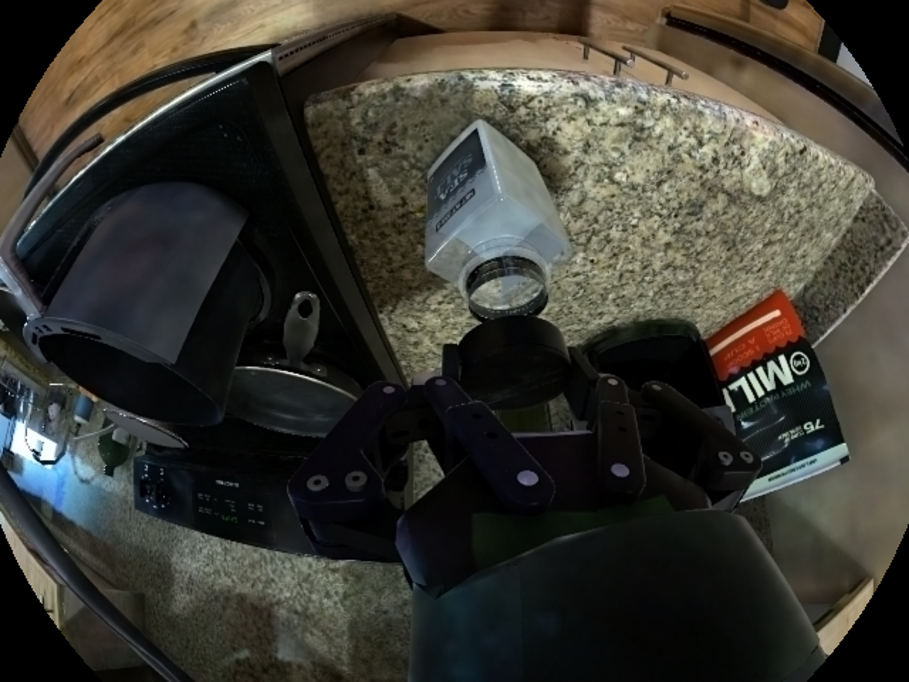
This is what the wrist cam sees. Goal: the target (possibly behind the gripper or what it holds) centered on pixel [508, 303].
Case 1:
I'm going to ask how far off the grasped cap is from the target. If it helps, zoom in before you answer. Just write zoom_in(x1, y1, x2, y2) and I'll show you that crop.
zoom_in(360, 170, 570, 380)
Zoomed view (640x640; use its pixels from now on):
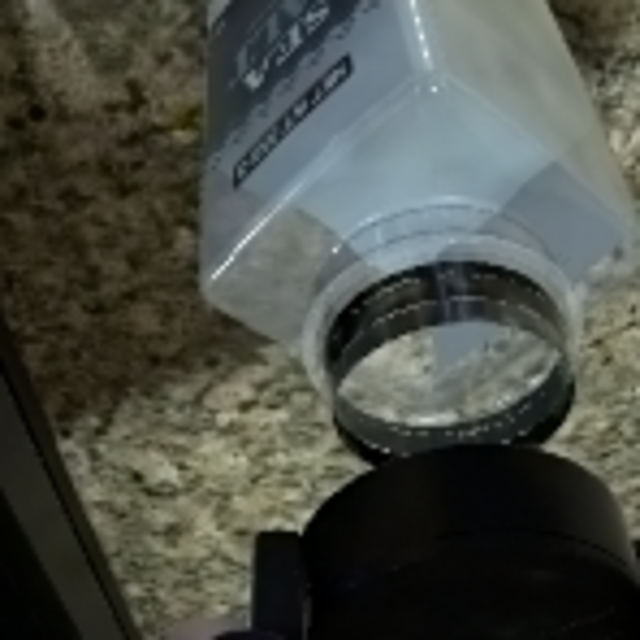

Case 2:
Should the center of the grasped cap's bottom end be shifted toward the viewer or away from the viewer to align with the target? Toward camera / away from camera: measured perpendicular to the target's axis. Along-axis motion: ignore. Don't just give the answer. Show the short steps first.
Leading end at x=462, y=557, target at x=454, y=407
Gap along the axis ≈ 35.2 mm
Pushed straight on, it lands at x=436, y=389
Its miss has a component of 20.7 px toward the viewer
Scale that way ≈ 3.4 px/mm
Offset = 20.7 / 3.4 = 6.1 mm
Final answer: Away

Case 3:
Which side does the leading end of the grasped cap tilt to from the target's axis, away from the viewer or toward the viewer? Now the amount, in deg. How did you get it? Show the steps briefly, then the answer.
Leading end at x=462, y=557
10 mm back along its center line: x=469, y=608
If it were straight, that would be at x=470, y=612
The difference has a component of 3.4 px toward the viewer
At about 2.87 px/mm, that's 3.4 / 2.87 = 1.2 mm
Its back end leans asin(1.2 / 10) = 7° that way, so its leading end points away from the viewer
Final answer: Away, 7°
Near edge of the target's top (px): x=440, y=318
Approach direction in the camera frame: [-0.04, -0.84, 0.54]
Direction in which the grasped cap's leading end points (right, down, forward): [-0.01, -0.78, 0.63]
